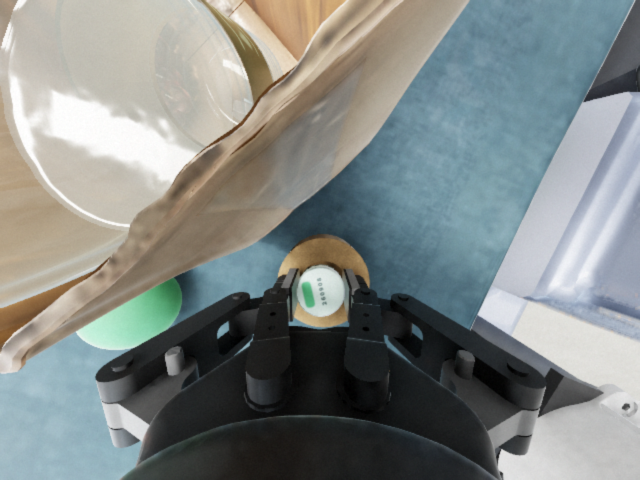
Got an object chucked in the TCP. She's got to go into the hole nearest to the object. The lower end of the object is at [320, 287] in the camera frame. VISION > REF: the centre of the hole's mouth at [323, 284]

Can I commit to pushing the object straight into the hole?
No. Swing the object's tail end 11 deg to the far side, pivoting on its leading end. Move the object 2 mm right. Then slide it straight in.
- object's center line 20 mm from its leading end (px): [320, 291]
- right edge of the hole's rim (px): [346, 282]
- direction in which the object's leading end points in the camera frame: [0.02, 0.07, 1.00]
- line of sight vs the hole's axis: 19 deg
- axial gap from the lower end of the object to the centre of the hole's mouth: 7 mm
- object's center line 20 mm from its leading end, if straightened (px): [321, 297]
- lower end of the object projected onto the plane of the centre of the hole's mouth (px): [320, 283]
